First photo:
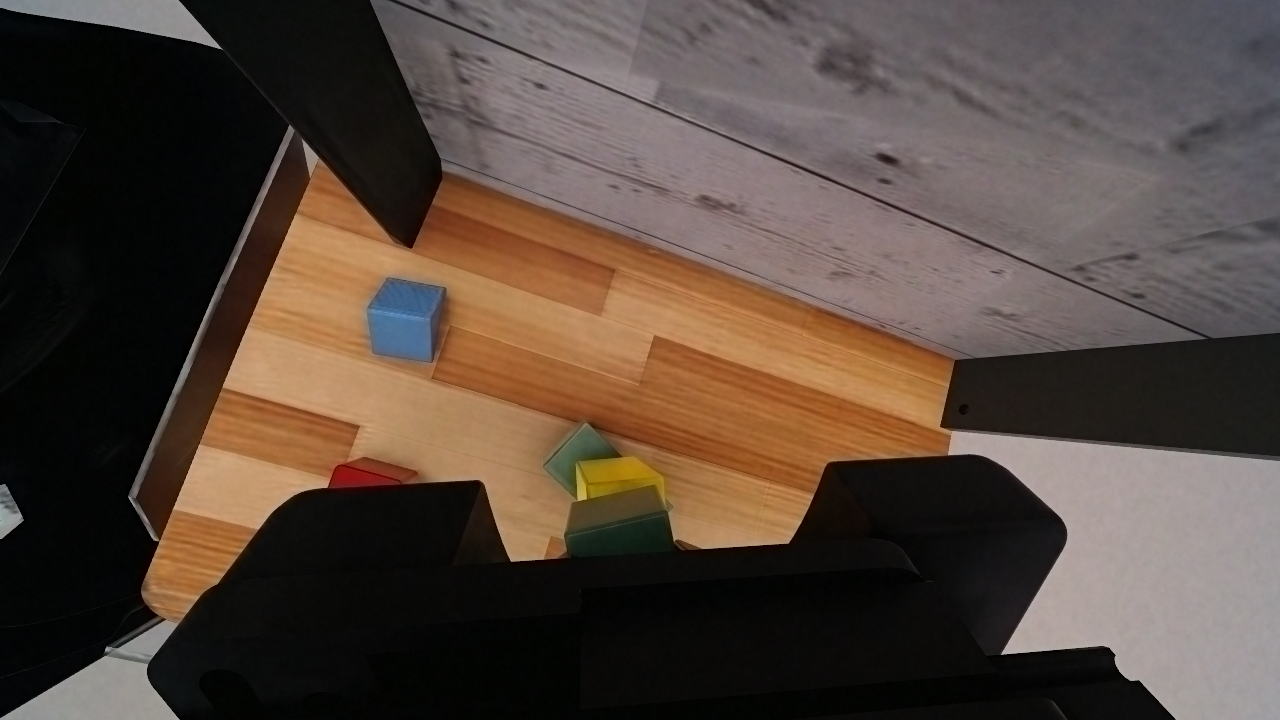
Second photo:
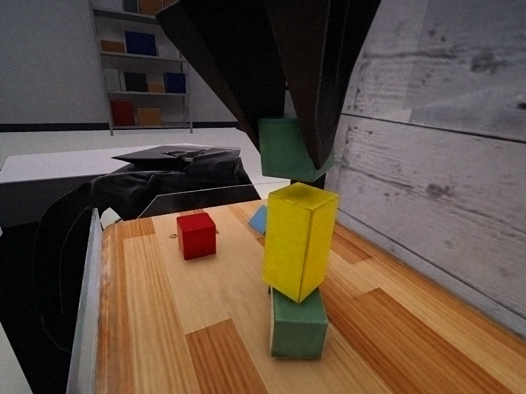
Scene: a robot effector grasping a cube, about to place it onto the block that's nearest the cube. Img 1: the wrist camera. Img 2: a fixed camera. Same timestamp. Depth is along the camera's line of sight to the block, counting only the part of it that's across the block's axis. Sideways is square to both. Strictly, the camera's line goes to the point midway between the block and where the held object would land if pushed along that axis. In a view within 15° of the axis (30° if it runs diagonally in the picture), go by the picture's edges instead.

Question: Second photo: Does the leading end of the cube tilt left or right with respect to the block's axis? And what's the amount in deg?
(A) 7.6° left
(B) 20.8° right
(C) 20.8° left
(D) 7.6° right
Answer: D
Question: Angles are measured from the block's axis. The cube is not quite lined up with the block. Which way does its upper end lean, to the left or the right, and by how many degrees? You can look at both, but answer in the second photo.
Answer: To the left, 7.6°
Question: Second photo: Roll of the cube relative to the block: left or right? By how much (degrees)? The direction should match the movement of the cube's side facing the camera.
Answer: right, 8.2°
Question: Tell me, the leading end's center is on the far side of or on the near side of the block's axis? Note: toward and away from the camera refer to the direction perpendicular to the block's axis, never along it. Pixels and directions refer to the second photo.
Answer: far side
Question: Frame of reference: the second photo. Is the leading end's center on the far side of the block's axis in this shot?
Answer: yes
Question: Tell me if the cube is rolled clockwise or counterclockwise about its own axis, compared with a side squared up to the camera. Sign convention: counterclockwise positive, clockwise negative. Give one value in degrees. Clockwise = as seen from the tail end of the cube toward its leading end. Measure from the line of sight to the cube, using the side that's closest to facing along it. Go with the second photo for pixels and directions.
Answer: -26.6
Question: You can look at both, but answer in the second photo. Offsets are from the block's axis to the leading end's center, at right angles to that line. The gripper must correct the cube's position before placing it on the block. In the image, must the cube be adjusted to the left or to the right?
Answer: To the right
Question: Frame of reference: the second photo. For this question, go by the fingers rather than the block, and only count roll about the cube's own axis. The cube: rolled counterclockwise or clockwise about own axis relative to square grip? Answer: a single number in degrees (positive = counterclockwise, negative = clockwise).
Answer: 9.3
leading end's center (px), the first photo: x=621, y=535
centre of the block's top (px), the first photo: x=628, y=520
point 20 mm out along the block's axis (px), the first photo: x=638, y=536
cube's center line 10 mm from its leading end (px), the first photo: x=623, y=546
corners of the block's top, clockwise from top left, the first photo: x=586, y=484, x=664, y=476, x=669, y=556, x=590, y=566
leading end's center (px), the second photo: x=298, y=171
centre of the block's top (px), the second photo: x=304, y=193
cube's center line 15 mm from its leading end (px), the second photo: x=298, y=143
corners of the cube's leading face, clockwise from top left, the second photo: x=261, y=176, x=287, y=162, x=334, y=166, x=313, y=183
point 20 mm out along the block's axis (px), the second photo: x=308, y=157
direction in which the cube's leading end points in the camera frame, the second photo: [0.08, 0.93, 0.37]
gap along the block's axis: 12 mm
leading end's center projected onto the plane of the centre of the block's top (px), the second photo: x=296, y=191
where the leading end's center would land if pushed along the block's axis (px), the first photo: x=616, y=525
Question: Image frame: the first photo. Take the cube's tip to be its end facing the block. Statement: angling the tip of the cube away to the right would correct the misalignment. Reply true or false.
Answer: false
